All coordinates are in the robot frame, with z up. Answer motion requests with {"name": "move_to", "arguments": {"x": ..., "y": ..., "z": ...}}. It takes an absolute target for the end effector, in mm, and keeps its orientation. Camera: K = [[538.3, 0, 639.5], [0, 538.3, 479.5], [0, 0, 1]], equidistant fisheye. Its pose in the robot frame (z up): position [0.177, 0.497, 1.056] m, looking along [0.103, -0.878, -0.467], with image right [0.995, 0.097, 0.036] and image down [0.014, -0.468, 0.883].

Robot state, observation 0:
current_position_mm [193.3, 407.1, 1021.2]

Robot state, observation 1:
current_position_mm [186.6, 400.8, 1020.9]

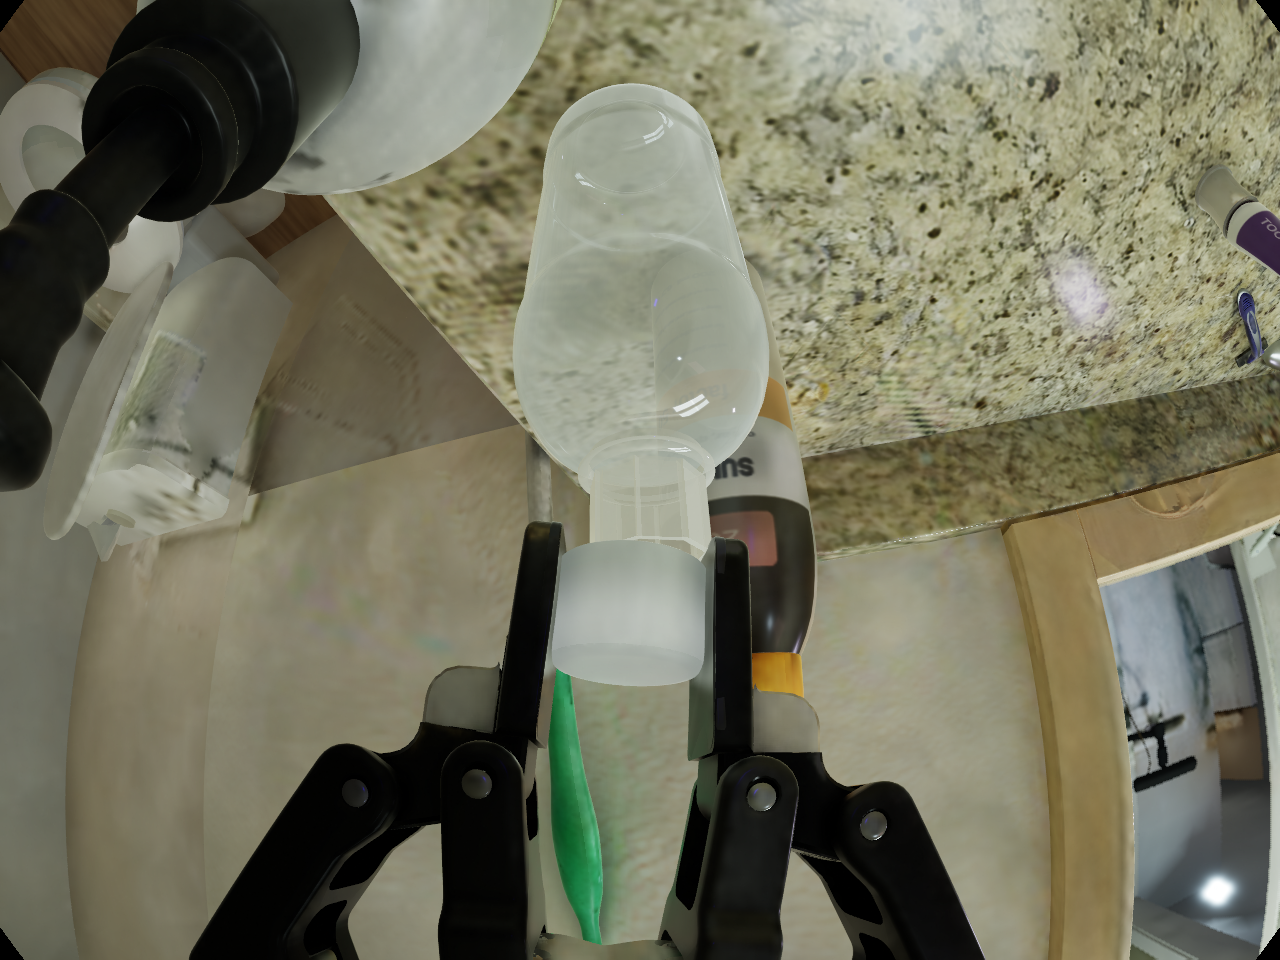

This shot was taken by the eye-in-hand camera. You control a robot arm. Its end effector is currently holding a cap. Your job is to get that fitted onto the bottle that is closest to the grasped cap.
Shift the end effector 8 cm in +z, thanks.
{"name": "move_to", "arguments": {"x": 186.6, "y": 400.8, "z": 1100.9}}
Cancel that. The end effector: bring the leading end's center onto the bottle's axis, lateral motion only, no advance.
{"name": "move_to", "arguments": {"x": 190.1, "y": 402.7, "z": 1020.9}}
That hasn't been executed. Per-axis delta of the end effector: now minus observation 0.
[-6.7, -6.3, -0.3]
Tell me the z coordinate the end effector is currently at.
1020.9 mm
